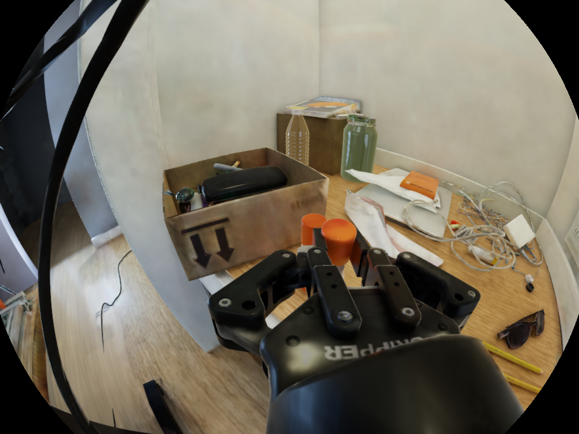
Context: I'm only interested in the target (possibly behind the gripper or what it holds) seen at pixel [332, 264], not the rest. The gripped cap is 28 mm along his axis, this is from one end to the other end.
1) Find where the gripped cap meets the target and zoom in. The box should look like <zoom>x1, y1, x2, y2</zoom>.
<zoom>280, 210, 380, 310</zoom>
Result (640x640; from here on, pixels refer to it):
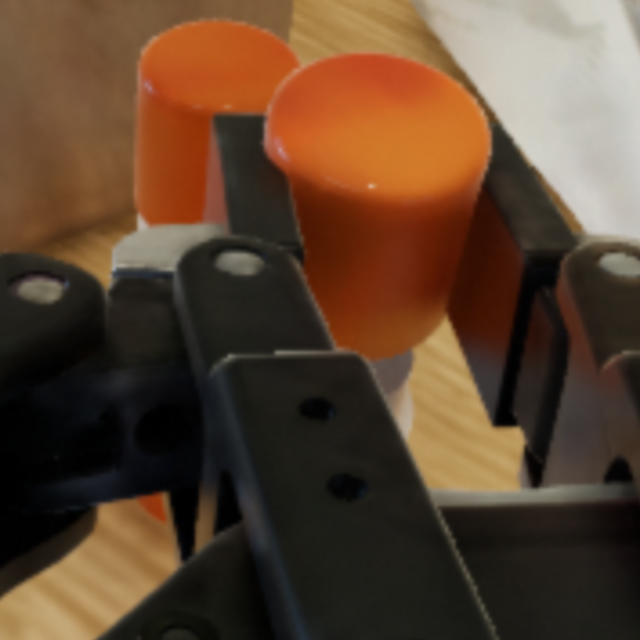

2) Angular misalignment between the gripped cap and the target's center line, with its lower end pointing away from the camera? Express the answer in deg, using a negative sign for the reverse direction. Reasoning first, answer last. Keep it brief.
Lower end at [348, 281]
20 mm back along its center line: [373, 167]
If it were straight, that would be at [369, 158]
The difference has a component of 7.6 px closer to the camera
At about 5.21 px/mm, that's 7.6 / 5.21 = 1.5 mm
Its tail end leans asin(1.5 / 20) = 4° that way, so its lower end points farther from the camera
So: 4

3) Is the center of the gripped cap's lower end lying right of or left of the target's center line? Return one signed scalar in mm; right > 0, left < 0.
-0.3

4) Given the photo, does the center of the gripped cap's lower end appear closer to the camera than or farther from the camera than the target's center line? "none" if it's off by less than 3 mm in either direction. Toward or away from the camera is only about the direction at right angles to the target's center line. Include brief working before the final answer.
Lower end at [348, 281], target at [338, 347]
Gap along the axis ≈ 16.9 mm
Pushed straight on, it lands at [332, 371]
Its miss has a component of 24.8 px closer to the camera
Scale that way ≈ 5.25 px/mm
Offset = 24.8 / 5.25 = 4.7 mm
So: closer

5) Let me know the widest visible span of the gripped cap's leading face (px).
206 px

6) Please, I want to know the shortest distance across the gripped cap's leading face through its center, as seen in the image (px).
151 px

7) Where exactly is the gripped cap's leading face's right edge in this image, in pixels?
[449, 300]

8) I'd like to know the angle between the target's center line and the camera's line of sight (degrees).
44°

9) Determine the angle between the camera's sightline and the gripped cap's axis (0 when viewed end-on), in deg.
43°

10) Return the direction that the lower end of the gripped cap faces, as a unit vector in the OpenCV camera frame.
[0.00, 0.79, 0.62]
